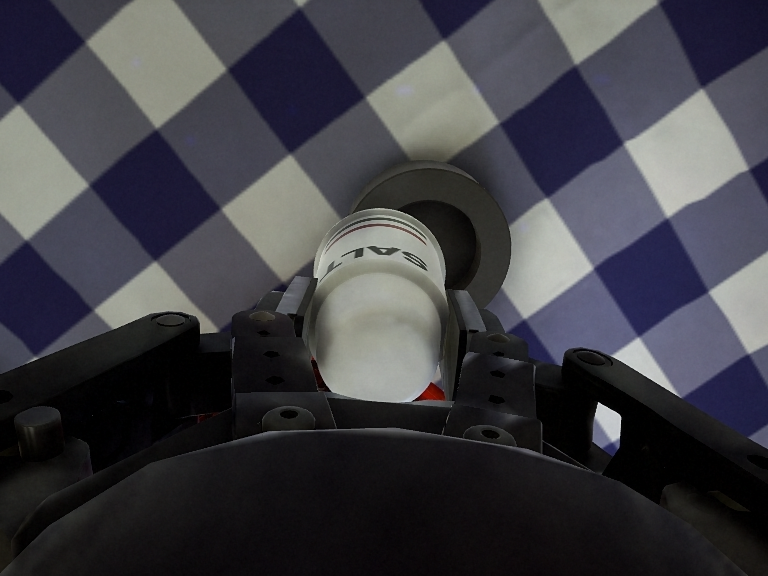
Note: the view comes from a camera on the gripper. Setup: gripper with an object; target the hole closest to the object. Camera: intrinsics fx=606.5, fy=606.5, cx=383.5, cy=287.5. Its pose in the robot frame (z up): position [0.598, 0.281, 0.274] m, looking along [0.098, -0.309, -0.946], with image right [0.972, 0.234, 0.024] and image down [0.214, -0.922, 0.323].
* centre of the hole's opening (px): (427, 254)
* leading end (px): (379, 271)
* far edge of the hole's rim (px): (436, 303)
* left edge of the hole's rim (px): (374, 265)
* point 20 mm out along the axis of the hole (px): (431, 267)
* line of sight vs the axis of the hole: 16.6°
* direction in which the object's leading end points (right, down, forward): [0.00, -0.32, 0.95]
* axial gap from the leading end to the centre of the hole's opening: 46.0 mm
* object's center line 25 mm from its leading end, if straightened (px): (381, 296)
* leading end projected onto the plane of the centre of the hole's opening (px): (377, 239)
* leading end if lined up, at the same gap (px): (439, 289)

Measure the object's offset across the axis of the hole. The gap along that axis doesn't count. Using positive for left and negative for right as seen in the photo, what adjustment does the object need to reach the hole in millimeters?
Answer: -19.1 mm

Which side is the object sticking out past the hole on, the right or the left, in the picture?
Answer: left

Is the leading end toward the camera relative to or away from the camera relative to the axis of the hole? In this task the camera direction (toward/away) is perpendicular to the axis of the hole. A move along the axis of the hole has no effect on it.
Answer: toward

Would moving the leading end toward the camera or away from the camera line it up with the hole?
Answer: away

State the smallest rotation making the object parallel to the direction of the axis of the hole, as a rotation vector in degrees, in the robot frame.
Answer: [0, 1, 0]

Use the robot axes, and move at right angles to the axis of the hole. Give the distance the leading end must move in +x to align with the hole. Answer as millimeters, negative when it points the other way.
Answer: +21.9

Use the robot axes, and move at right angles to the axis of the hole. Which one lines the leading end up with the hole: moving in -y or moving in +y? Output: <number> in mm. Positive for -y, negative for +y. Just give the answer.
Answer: +1.5

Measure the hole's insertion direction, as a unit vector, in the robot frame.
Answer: [0.00, 0.00, -1.00]

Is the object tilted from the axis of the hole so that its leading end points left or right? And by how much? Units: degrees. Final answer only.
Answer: 1.4° right

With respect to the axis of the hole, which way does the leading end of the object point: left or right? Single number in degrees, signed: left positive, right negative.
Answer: -1.4
